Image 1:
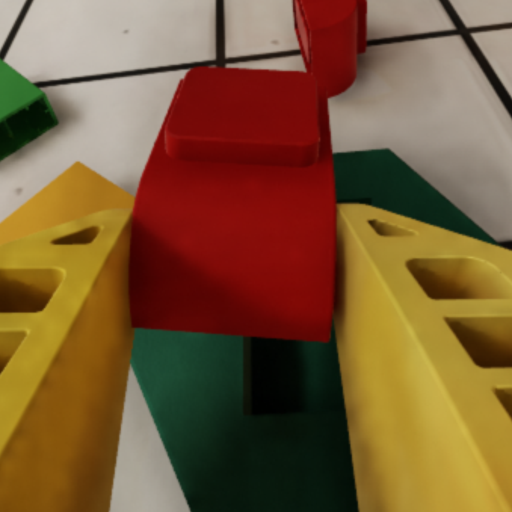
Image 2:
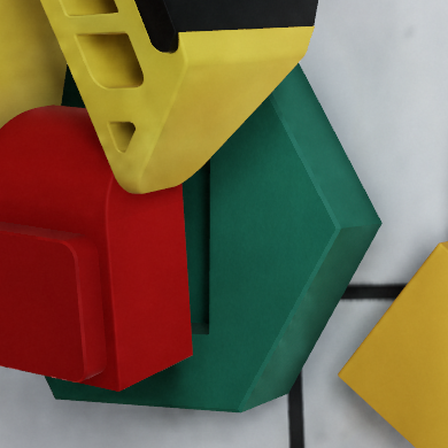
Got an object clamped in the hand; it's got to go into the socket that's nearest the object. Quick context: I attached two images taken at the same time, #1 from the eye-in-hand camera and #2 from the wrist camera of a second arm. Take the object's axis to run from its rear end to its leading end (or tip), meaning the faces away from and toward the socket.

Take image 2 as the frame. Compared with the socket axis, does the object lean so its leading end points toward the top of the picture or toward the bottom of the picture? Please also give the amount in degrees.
up, 10 deg
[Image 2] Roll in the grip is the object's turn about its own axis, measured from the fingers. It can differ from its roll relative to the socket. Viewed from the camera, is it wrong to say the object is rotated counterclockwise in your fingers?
Yes
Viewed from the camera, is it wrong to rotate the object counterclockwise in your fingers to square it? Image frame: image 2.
No
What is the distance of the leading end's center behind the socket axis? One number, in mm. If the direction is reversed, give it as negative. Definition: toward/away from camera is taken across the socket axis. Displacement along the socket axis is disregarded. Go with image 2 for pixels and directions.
-13.5
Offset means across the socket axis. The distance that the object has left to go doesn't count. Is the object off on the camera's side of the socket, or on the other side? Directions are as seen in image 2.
the camera's side
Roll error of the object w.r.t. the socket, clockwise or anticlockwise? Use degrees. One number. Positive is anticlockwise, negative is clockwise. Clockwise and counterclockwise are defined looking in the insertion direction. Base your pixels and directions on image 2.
-4
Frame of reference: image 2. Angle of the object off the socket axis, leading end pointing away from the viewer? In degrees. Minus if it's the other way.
-9
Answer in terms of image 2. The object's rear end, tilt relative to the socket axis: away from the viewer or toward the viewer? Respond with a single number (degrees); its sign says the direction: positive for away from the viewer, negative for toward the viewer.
9
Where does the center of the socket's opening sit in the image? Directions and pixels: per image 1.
(316, 290)
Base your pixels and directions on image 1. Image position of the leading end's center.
(241, 227)
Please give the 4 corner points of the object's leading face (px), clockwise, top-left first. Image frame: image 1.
(183, 151), (320, 159), (329, 342), (127, 327)
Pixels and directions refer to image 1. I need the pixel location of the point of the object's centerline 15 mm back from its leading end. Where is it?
(242, 165)
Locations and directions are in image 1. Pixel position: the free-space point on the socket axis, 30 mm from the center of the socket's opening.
(310, 205)
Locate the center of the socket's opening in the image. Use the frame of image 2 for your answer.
(144, 222)
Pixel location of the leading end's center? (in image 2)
(122, 230)
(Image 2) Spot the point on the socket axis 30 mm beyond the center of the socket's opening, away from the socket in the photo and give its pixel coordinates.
(47, 230)
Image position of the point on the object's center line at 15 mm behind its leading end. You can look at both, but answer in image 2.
(61, 249)
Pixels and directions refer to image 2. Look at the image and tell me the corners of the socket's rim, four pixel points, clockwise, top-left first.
(81, 113), (210, 114), (209, 334), (81, 327)
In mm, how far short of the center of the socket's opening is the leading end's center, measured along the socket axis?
25.3 mm
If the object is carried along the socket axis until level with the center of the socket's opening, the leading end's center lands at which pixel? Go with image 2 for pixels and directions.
(198, 223)
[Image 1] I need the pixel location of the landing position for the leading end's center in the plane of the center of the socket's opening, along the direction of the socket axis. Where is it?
(256, 296)
